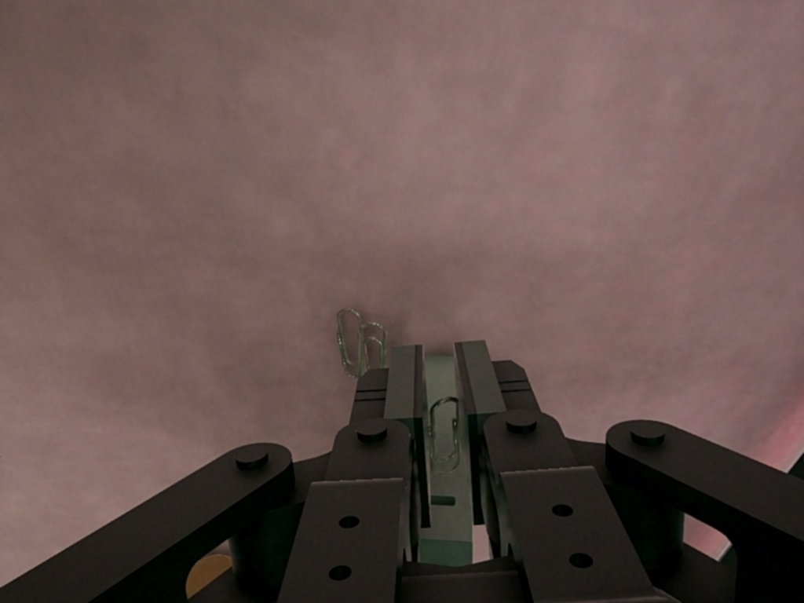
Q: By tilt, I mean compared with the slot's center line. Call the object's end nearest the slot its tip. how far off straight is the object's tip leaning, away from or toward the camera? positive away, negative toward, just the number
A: +3°
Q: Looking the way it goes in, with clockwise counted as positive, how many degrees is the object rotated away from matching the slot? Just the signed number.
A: -25
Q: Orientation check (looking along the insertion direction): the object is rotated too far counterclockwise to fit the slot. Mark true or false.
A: True
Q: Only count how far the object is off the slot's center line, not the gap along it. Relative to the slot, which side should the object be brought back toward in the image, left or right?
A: Left
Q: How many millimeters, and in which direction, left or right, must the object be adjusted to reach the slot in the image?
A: 3 mm, left
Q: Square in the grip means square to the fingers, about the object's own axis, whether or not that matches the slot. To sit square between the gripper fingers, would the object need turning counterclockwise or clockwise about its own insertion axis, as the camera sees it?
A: Clockwise
